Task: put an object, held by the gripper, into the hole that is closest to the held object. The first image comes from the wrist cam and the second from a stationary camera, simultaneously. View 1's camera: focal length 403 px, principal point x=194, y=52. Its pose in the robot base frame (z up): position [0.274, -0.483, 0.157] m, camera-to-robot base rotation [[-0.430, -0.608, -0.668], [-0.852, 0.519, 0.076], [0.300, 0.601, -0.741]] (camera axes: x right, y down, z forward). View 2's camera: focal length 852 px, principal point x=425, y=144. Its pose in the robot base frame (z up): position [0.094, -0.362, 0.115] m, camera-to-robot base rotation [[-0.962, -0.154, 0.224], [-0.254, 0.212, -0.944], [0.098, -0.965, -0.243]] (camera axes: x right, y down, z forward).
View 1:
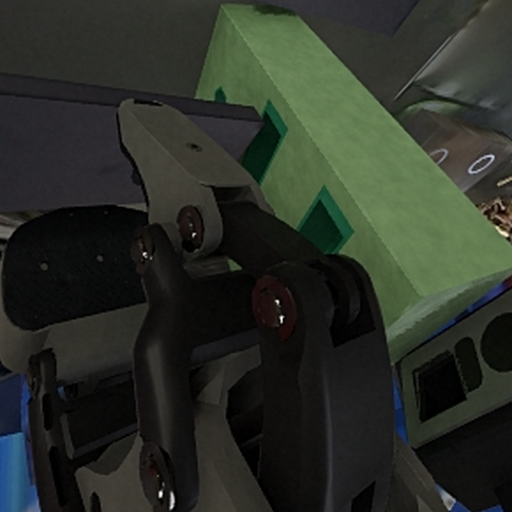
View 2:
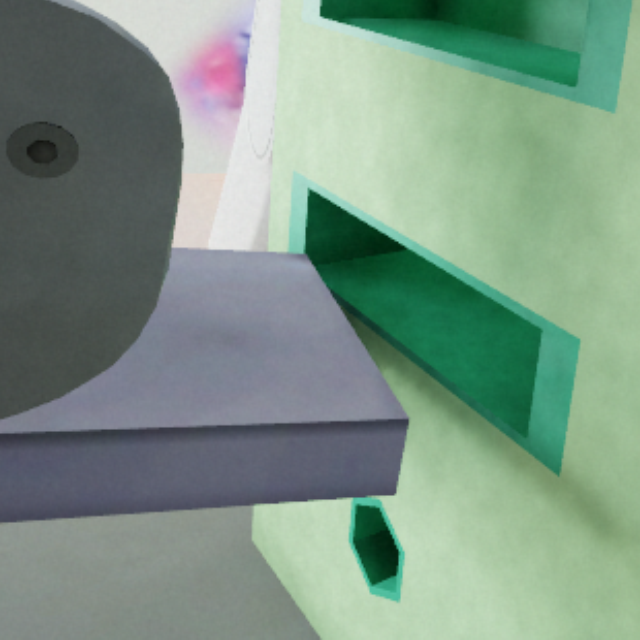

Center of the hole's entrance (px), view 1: x=253, y=167
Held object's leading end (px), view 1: x=230, y=154
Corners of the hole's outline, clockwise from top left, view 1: x=265, y=110, x=281, y=136, x=242, y=218, x=231, y=192
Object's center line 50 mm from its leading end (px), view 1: x=124, y=154
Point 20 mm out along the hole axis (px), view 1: x=210, y=173
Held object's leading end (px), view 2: x=342, y=351
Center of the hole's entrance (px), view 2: x=399, y=292
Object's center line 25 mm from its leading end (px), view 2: x=144, y=354
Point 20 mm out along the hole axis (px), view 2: x=263, y=320
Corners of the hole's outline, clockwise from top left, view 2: x=308, y=187, x=542, y=329, x=526, y=439, x=303, y=267
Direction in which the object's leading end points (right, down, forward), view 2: [0.92, 0.08, 0.38]
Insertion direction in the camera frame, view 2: [0.81, -0.07, 0.59]
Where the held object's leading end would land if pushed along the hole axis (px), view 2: x=392, y=339
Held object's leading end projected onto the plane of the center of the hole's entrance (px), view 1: x=247, y=152
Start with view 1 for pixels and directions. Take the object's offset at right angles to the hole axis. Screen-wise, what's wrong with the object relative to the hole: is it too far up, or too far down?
It's too far up on the screen.
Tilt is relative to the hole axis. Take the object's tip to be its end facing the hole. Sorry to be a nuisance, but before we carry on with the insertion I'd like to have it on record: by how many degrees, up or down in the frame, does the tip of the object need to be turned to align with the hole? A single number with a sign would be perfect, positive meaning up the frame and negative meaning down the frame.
+5°
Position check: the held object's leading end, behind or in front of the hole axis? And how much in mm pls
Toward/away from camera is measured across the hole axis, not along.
Behind, 3.7 mm
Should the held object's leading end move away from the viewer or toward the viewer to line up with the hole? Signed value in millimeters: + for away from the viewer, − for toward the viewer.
-3.7
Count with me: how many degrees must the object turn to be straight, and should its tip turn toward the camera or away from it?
15 degrees, toward the camera.
